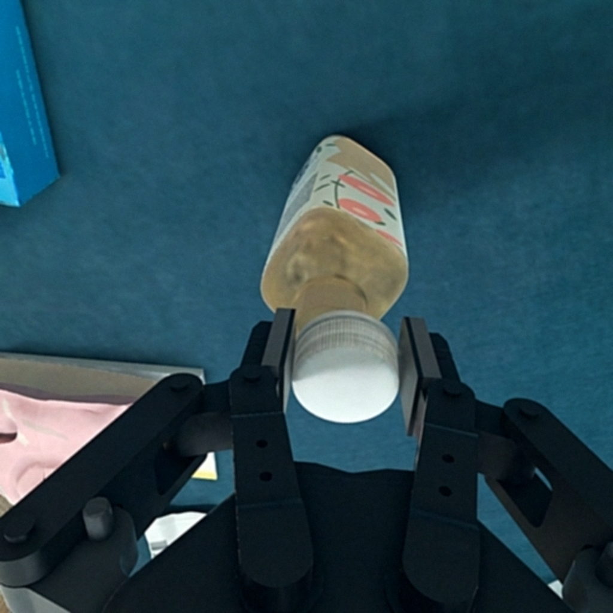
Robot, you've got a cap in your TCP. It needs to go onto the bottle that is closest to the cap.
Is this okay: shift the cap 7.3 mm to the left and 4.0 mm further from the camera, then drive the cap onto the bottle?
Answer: Yes. It's already straight, so go ahead.
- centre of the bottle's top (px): (327, 338)
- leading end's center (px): (345, 351)
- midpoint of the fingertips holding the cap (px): (347, 344)
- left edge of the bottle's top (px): (286, 335)
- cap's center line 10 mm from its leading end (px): (345, 370)
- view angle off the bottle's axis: 37 degrees
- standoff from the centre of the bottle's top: 12.5 mm
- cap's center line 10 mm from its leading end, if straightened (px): (344, 369)
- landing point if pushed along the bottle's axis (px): (346, 331)
